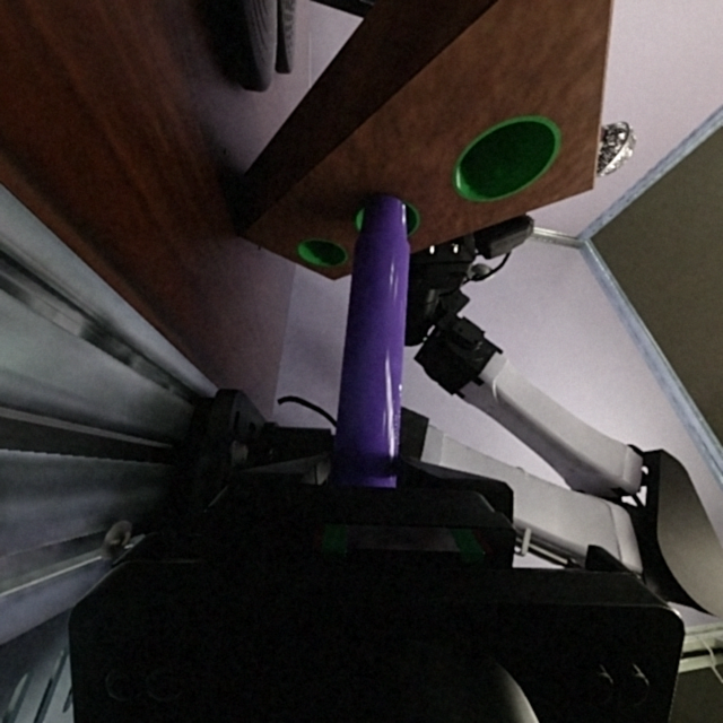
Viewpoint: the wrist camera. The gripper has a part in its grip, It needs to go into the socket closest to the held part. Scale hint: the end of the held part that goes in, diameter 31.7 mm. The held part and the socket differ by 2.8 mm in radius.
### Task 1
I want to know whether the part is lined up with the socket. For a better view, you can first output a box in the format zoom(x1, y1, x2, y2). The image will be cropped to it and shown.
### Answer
zoom(250, 70, 610, 430)
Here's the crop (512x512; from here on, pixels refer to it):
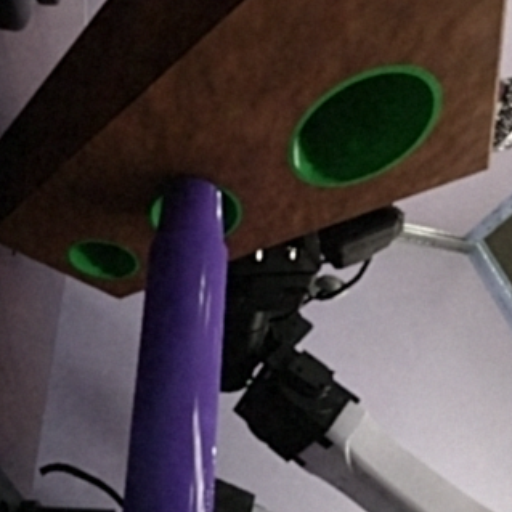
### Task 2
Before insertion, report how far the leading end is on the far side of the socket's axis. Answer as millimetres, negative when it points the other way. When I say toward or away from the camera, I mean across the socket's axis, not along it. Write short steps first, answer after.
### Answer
Leading end at (191,199), socket at (194,217)
Gap along the axis ≈ 0.9 mm
Pushed straight in, it lands at (192,197)
Its miss has a component of 19.6 px to the near side
Scale that way ≈ 1.64 px/mm
Offset = 19.6 / 1.64 = 12.0 mm
Final answer: -12.0
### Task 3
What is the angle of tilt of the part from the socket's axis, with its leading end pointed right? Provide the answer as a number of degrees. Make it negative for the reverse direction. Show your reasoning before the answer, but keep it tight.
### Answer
Leading end at (191,199)
50 mm back along its center line: (182,319)
If it were straight, that would be at (184,319)
The difference has a component of 2.5 px left
At about 2.53 px/mm, that's 2.5 / 2.53 = 1.0 mm
Its tail end leans asin(1.0 / 50) = 1° that way, so its leading end points right
Final answer: +1
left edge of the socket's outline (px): (152,216)
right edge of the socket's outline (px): (236,218)
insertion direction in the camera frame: [0.06, -0.99, 0.08]
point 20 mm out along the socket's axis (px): (191,260)
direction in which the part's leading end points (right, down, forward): [0.08, -0.99, 0.07]
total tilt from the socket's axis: 1°
